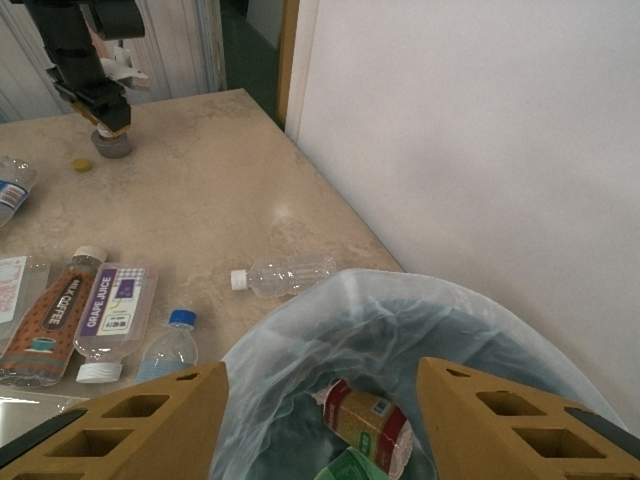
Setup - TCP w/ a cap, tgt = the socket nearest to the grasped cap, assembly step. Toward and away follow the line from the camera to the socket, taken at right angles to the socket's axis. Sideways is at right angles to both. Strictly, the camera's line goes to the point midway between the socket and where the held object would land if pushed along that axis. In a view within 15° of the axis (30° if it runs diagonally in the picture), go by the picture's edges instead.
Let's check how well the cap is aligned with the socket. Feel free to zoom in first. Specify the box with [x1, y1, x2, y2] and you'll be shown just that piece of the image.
[80, 80, 180, 180]
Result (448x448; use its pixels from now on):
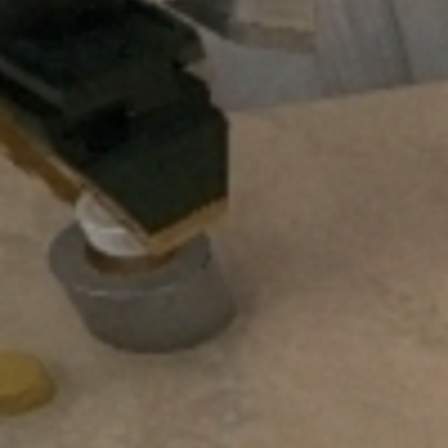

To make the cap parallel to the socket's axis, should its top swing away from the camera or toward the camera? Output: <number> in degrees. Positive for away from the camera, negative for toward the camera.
4

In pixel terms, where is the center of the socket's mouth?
[130, 250]

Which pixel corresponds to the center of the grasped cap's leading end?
[131, 231]

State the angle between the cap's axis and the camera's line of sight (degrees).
52°

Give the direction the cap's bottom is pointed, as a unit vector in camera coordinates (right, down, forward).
[-0.24, 0.49, 0.84]

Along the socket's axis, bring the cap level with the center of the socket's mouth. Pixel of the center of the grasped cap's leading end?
[140, 249]
